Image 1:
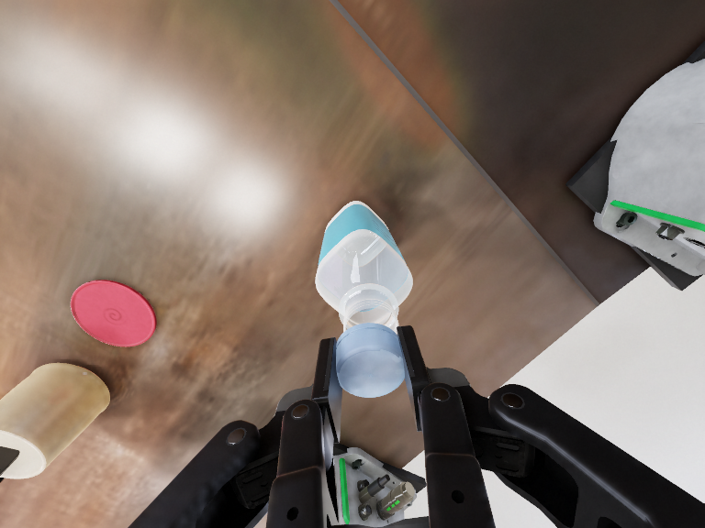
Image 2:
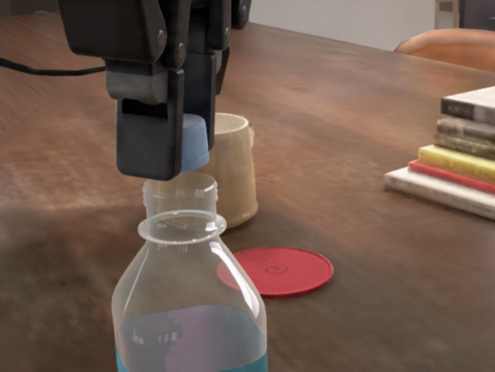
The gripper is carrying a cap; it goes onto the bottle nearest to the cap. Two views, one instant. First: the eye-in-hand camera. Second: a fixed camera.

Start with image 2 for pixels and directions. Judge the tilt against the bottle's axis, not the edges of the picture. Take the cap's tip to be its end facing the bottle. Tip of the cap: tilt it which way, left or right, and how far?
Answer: 2° to the left
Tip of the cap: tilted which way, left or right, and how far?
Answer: 2° to the right
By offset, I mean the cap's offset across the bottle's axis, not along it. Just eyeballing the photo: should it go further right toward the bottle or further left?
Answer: It should go further right.
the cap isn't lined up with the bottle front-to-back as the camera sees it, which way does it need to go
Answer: forward, toward the camera
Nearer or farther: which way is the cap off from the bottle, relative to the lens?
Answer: Farther
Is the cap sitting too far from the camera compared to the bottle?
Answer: Yes
